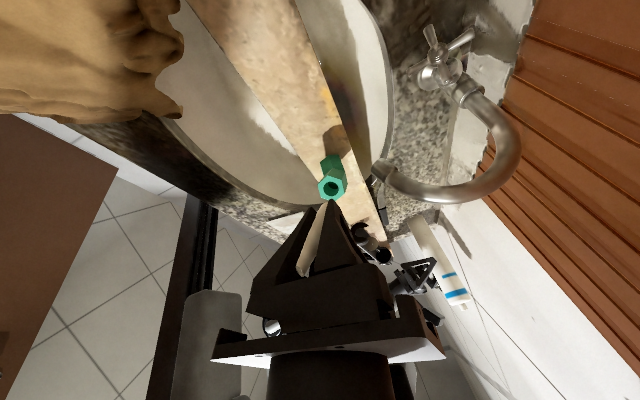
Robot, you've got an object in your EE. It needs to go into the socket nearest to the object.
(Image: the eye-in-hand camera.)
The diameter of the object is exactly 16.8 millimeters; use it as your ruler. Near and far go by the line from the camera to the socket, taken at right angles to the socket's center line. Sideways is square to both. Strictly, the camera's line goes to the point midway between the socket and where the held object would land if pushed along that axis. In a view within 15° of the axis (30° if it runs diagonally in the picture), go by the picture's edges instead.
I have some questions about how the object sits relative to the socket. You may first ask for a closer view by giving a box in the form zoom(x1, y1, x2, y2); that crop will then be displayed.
zoom(300, 150, 400, 250)
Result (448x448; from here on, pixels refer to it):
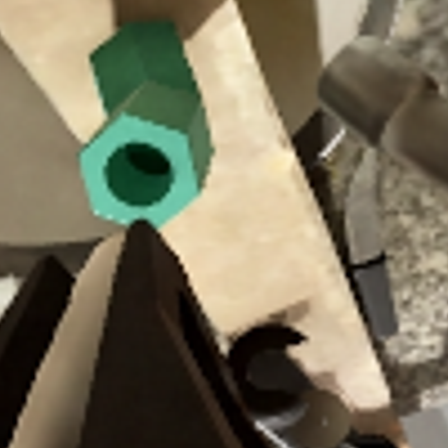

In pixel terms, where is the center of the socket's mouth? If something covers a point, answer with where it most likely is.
(138, 175)

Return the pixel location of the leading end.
(131, 273)

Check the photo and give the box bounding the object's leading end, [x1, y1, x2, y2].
[89, 233, 173, 312]

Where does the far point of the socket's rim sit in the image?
(124, 204)

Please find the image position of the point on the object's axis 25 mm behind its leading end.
(103, 330)

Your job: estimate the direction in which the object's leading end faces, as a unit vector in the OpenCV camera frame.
[0.23, -0.34, 0.91]

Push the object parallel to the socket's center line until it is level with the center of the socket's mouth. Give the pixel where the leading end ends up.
(176, 167)

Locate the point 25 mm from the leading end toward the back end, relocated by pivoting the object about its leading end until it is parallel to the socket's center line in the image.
(105, 332)

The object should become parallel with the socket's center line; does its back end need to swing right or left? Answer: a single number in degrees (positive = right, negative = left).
1

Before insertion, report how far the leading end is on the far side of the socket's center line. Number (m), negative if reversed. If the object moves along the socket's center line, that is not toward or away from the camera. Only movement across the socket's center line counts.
-0.0066
